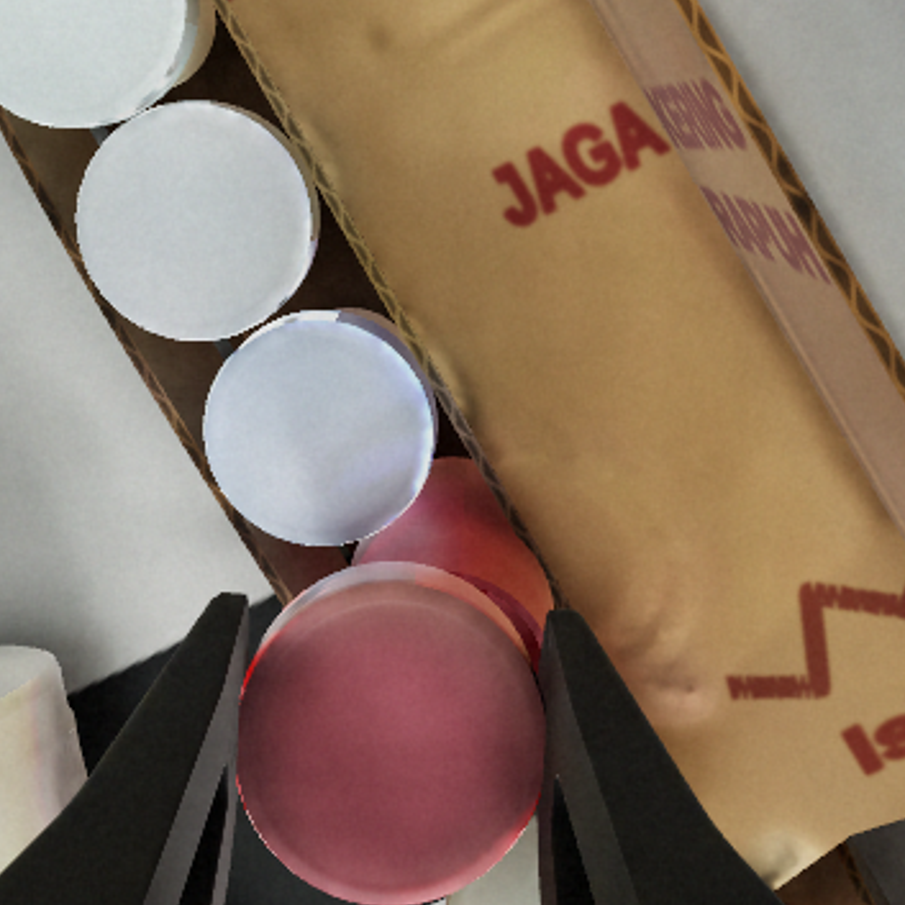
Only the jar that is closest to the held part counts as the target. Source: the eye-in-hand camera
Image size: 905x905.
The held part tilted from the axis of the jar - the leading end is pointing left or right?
Left
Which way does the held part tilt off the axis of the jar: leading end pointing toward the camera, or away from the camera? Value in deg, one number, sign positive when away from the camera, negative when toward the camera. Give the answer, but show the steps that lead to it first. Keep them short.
If it were straight, the held part would be seen about 27° from end-on
It's seen about 18° from end-on
Its back end leans 27 - 18 = 9° toward the camera, so its leading end points away from the camera
Answer: 9
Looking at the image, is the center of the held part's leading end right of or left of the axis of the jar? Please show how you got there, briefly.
Leading end at (391, 712), jar at (440, 684)
Gap along the axis ≈ 6.6 mm
Pushed straight on, it lands at (396, 682)
Its miss has a component of 44.2 px left
Scale that way ≈ 9.33 px/mm
Offset = 44.2 / 9.33 = 4.7 mm
Answer: Left
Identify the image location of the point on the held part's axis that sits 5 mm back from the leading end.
(391, 729)
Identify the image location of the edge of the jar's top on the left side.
(325, 667)
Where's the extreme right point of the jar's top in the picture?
(557, 701)
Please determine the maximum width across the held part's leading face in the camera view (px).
307 px
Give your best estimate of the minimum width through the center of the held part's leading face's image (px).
295 px
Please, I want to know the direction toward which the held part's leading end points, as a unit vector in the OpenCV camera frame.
[-0.02, 0.09, 1.00]
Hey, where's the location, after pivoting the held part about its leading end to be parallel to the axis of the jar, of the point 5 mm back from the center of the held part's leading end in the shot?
(387, 737)
